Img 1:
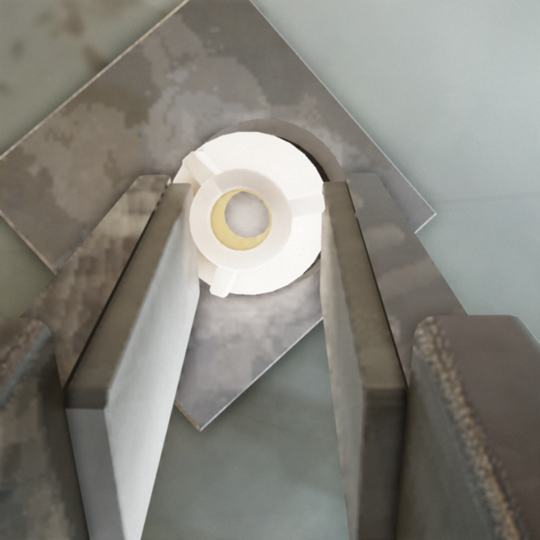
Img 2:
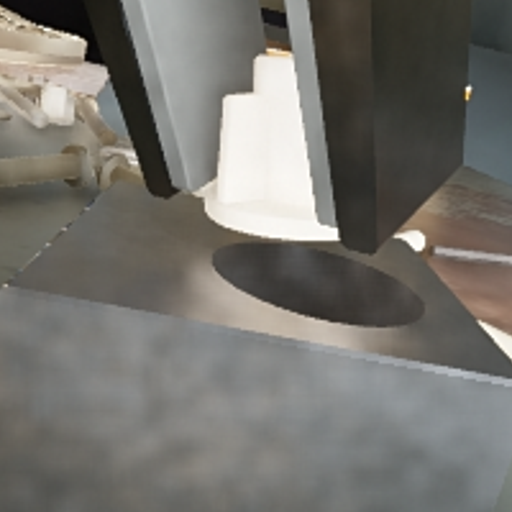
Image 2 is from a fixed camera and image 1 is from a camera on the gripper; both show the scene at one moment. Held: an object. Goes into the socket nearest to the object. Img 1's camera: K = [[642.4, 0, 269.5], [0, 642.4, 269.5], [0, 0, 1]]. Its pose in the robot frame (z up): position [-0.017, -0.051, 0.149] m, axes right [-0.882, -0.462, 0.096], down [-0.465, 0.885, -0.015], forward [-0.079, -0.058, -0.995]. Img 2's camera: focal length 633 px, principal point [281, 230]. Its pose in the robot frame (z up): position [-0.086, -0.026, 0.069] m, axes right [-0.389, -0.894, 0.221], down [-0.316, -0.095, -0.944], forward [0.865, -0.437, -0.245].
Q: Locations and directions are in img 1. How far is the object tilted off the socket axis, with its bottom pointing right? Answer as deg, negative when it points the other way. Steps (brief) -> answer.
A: Bottom at [248, 213]
10 mm back along its center line: [244, 217]
If it were straight, that would be at [253, 206]
The difference has a component of 8.7 px left
At about 7.44 px/mm, that's 8.7 / 7.44 = 1.2 mm
Its rear end leans asin(1.2 / 10) = 7° that way, so its bottom points right
=> 7

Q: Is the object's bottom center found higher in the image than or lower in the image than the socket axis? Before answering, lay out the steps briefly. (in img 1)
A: Bottom at [248, 213], socket at [265, 203]
Gap along the axis ≈ 8.0 mm
Pushed straight in, it lands at [245, 218]
Its miss has a component of 15.5 px toward the bottom of the picture
Scale that way ≈ 6.15 px/mm
Offset = 15.5 / 6.15 = 2.5 mm
=> lower

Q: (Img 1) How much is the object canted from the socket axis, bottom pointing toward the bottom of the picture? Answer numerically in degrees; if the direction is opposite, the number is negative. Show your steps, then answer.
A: Bottom at [248, 213]
10 mm back along its center line: [244, 217]
If it were straight, that would be at [253, 206]
The difference has a component of 10.8 px toward the bottom of the picture
At about 7.44 px/mm, that's 10.8 / 7.44 = 1.5 mm
Its rear end leans asin(1.5 / 10) = 9° that way, so its bottom points toward the top of the picture
=> -9
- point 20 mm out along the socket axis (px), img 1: [279, 185]
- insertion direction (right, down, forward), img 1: [-0.10, 0.01, 1.00]
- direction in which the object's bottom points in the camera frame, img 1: [0.02, -0.13, 0.99]
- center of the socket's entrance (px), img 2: [318, 278]
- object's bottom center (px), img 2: [300, 211]
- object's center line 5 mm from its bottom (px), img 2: [302, 172]
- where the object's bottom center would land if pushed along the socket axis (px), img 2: [286, 271]
